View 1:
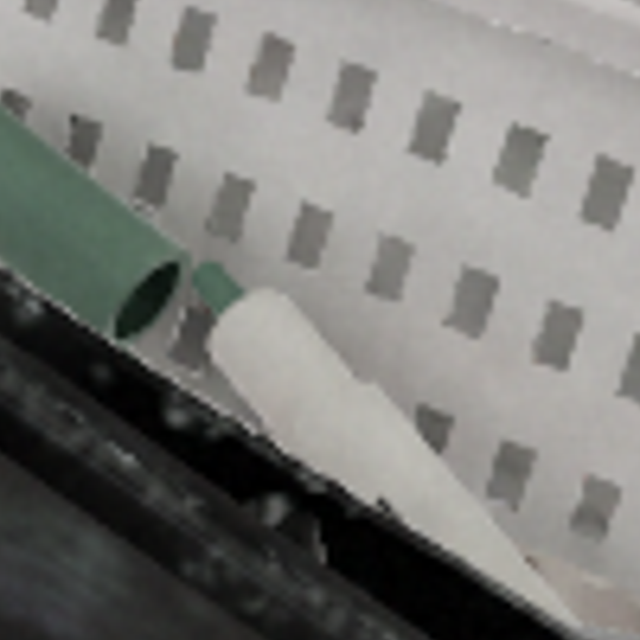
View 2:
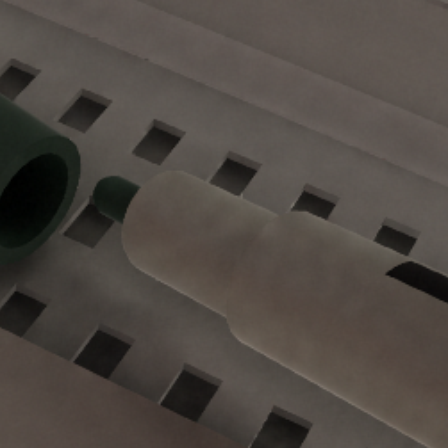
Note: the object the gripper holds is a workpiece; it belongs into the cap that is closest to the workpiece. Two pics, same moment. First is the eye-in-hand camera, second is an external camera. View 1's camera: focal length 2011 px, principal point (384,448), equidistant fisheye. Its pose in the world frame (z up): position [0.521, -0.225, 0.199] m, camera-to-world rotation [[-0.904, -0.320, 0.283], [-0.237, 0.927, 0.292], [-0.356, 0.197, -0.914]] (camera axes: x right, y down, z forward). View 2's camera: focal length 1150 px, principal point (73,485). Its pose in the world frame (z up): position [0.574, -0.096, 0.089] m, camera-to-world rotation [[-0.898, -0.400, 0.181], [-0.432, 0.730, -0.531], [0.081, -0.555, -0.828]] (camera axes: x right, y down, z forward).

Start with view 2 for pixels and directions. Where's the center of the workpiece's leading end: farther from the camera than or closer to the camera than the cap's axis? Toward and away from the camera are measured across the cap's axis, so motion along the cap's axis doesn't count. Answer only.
farther

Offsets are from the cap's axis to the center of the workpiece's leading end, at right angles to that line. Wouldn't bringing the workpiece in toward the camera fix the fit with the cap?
Yes
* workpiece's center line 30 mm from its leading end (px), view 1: (370,474)
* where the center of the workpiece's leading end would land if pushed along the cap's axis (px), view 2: (77,174)
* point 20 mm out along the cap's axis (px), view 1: (290,414)
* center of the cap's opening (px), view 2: (31,201)
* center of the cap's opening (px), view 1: (147,300)
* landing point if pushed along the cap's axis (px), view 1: (178,250)
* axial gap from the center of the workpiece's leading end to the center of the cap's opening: 3.2 mm
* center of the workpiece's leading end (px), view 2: (101,190)
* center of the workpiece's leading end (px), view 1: (201,268)
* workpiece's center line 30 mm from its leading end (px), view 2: (337,309)

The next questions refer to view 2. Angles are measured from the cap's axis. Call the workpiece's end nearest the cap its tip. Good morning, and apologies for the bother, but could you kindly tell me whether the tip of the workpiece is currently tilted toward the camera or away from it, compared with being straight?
Away
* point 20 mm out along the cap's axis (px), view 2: (187,311)

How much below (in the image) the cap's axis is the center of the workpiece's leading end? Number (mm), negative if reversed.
-4.7

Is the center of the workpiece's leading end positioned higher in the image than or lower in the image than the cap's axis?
higher

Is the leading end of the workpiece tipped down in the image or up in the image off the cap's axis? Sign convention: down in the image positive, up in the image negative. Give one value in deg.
5

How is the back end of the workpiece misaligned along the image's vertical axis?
Tilted up
